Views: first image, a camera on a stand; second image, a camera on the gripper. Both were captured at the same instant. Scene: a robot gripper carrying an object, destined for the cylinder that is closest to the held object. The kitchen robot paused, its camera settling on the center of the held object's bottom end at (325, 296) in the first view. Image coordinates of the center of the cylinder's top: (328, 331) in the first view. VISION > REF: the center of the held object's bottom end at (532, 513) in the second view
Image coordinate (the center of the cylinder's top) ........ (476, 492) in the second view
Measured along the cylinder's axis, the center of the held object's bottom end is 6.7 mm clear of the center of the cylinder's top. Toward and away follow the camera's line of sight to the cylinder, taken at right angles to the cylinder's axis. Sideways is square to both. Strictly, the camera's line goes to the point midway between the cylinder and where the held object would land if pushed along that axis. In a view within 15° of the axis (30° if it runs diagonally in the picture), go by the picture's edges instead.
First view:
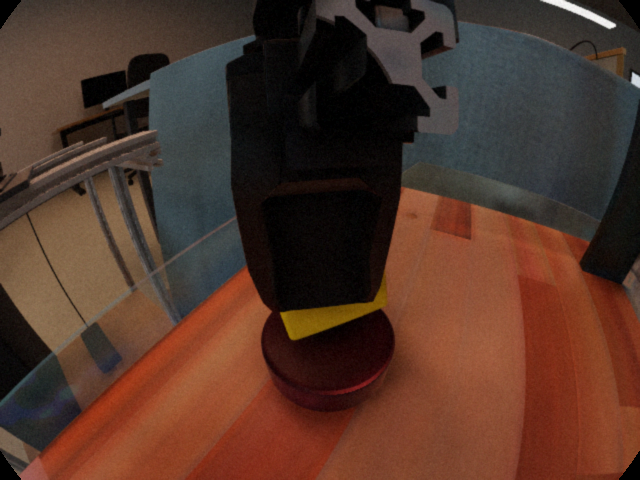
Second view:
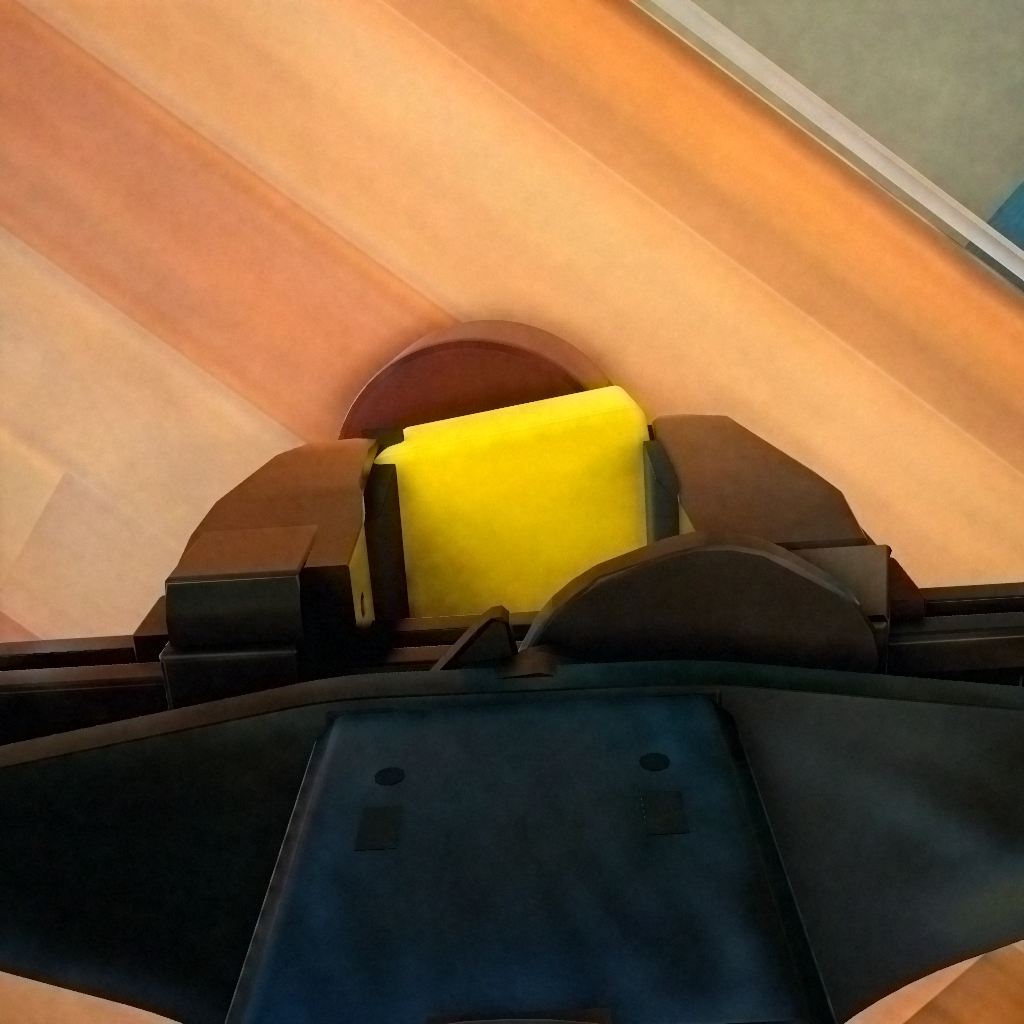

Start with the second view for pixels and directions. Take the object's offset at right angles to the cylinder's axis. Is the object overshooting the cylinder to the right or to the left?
right
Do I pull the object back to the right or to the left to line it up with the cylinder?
left
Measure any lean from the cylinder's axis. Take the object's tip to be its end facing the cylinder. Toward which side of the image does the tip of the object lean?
Left
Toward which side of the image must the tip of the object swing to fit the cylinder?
Right
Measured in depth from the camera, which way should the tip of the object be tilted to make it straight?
Toward the camera
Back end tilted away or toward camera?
toward
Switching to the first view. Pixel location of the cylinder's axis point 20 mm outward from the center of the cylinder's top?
(329, 284)
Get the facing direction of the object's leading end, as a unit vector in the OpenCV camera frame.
[0.19, 0.89, 0.42]
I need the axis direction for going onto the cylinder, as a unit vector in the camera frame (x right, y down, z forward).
[0.01, 0.84, 0.55]
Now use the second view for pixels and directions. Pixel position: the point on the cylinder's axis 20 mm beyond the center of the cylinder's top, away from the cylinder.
(443, 544)
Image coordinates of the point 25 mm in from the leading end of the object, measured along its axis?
(531, 553)
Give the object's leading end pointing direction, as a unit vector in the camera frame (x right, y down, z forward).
[0.02, -0.18, 0.98]
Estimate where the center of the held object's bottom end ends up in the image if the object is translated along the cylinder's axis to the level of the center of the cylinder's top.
(540, 496)
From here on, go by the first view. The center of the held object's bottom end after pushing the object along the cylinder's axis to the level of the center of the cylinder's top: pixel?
(325, 310)
